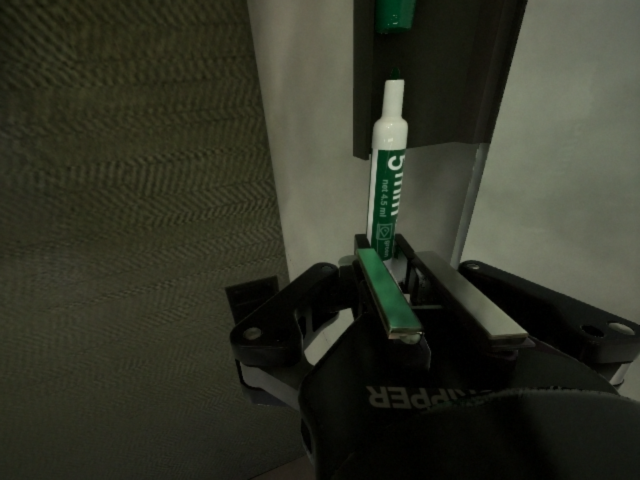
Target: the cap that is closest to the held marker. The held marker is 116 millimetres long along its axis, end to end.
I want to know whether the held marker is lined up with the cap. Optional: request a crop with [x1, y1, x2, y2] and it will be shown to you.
[330, 0, 470, 140]
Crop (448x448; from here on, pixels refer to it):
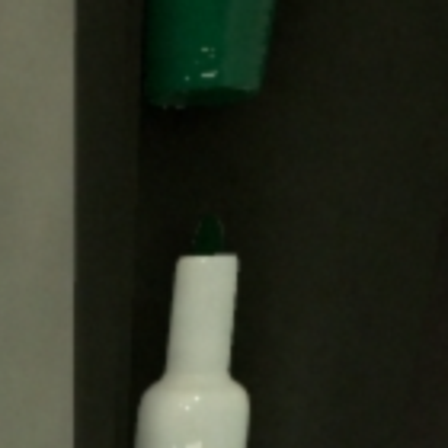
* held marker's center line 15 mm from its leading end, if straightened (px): [199, 333]
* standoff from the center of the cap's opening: 13.9 mm
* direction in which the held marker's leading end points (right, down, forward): [-0.03, -0.88, -0.48]
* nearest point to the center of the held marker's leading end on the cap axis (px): [190, 217]
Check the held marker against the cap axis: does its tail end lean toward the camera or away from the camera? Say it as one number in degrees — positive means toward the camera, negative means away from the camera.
1.7
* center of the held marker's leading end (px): [211, 215]
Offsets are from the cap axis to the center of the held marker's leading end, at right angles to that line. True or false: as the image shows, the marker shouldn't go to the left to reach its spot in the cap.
False
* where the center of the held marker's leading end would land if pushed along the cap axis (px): [223, 92]
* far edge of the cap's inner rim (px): [201, 105]
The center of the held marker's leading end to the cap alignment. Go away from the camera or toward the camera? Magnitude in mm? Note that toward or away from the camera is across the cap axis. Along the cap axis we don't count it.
Can't tell exactly from this view: somewhere between 0.0 mm and 11.0 mm away. I'd look again from closer, or from another side.
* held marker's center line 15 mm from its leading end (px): [200, 333]
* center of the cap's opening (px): [201, 97]
